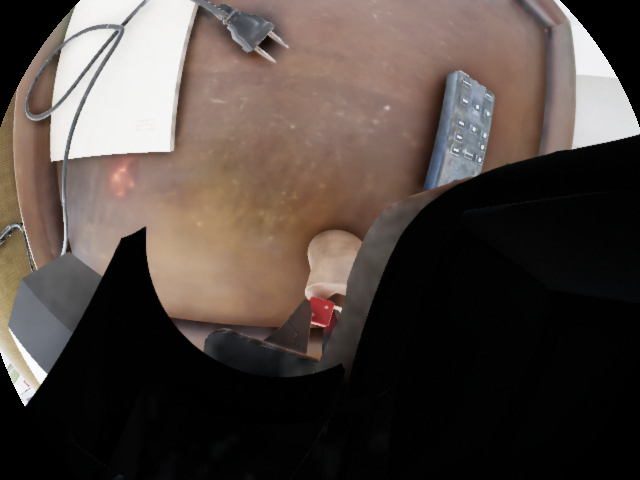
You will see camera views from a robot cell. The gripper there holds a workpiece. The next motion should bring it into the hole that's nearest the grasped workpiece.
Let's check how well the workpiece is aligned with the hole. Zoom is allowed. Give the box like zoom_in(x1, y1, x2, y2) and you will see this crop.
zoom_in(250, 230, 390, 370)
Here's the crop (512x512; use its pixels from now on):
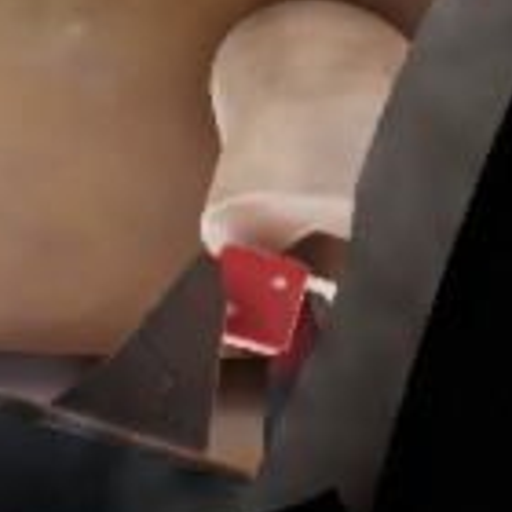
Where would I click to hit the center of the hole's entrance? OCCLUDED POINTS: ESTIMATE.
[344, 264]
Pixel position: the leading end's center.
[262, 257]
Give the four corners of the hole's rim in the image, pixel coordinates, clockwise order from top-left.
[268, 261], [316, 228], [427, 267], [369, 295]
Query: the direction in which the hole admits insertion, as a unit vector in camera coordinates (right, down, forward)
[0.23, -0.79, 0.57]
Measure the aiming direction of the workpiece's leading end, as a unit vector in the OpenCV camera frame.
[0.27, -0.88, 0.40]
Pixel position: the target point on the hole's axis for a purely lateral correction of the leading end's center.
[342, 275]
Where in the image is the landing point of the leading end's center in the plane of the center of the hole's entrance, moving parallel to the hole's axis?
[265, 247]
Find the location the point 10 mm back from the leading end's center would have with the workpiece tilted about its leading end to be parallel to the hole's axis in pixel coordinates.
[247, 316]
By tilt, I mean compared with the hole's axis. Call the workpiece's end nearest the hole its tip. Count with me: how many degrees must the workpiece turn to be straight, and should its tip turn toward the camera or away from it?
11 degrees, away from the camera.
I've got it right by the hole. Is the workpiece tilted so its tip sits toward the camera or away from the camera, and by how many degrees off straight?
Tip toward the camera, 11°
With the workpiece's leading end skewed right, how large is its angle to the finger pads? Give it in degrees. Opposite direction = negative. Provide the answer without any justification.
-1
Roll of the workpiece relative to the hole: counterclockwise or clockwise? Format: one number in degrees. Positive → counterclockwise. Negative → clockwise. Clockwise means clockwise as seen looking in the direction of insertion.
+12
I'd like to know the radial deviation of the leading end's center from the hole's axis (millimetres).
12.8
